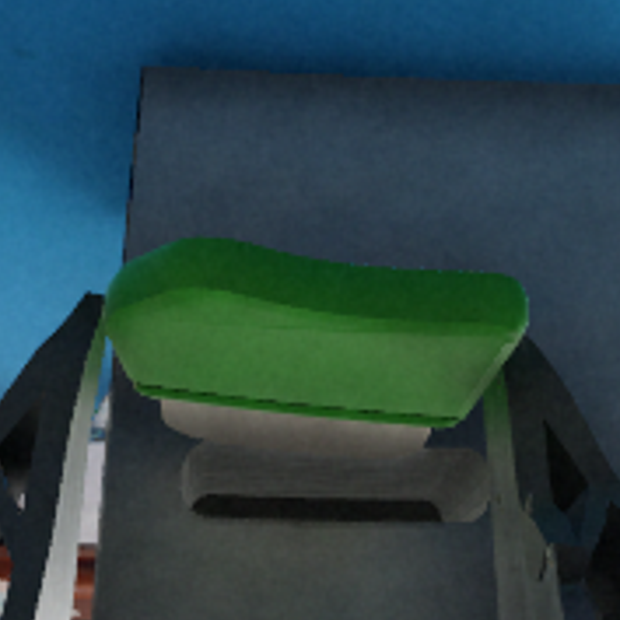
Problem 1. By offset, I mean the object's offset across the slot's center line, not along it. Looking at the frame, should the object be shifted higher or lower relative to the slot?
Lower
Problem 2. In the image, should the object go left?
No
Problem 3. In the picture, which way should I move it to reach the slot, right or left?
right
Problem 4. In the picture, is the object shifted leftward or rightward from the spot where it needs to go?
It's shifted leftward.
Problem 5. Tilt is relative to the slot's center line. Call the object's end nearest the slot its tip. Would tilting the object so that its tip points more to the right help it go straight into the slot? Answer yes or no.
no
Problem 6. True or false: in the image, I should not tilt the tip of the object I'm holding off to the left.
False
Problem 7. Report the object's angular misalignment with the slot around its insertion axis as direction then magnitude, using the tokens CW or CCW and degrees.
CW 4.8
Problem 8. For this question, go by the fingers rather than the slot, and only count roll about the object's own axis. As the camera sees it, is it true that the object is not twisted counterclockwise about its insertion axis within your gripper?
Yes
